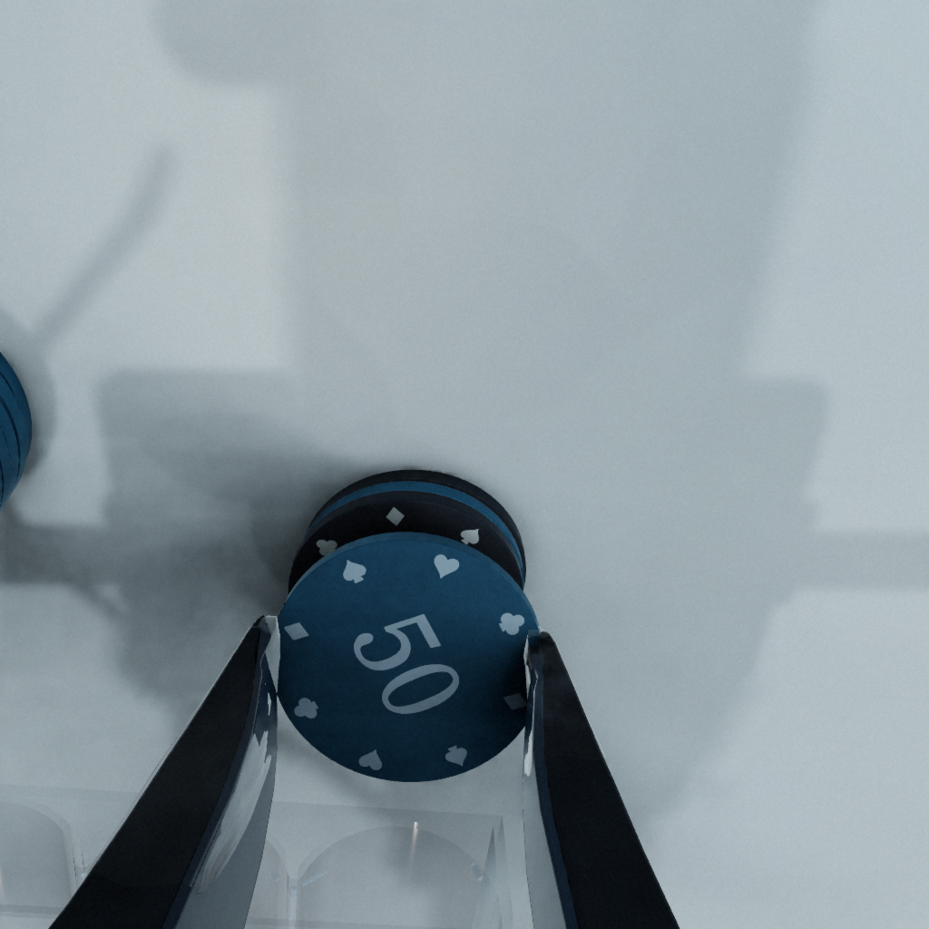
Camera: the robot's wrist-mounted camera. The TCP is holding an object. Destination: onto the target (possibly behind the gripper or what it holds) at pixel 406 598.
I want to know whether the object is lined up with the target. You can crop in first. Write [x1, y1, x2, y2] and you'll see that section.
[170, 340, 690, 860]
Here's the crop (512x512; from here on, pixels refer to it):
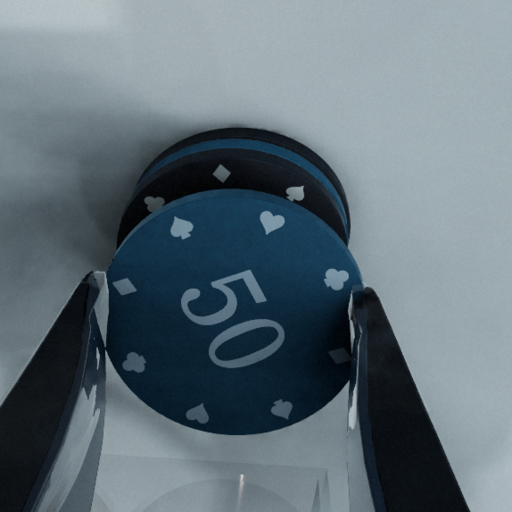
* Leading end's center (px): (235, 311)
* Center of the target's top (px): (232, 254)
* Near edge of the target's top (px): (236, 156)
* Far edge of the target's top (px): (229, 340)
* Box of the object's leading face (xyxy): [104, 188, 367, 423]
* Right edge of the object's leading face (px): (366, 318)
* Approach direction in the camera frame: [-0.02, -0.51, 0.86]
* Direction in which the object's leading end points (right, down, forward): [0.02, -0.31, 0.95]
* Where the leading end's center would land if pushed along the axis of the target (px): (238, 229)
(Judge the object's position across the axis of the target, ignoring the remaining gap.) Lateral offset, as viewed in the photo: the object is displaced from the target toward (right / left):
Right
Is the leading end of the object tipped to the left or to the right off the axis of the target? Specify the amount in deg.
3.1° right
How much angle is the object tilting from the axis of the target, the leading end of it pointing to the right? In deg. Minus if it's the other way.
3.1
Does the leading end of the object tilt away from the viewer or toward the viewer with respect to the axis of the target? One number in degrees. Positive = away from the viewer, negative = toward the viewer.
12.2
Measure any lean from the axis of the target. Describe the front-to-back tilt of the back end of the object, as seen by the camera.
Leaning toward the camera
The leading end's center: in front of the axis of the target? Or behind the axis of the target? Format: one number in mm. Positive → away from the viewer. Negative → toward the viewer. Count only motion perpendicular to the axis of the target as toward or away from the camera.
-5.3
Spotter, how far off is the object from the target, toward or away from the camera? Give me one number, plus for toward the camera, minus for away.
+5.3 mm
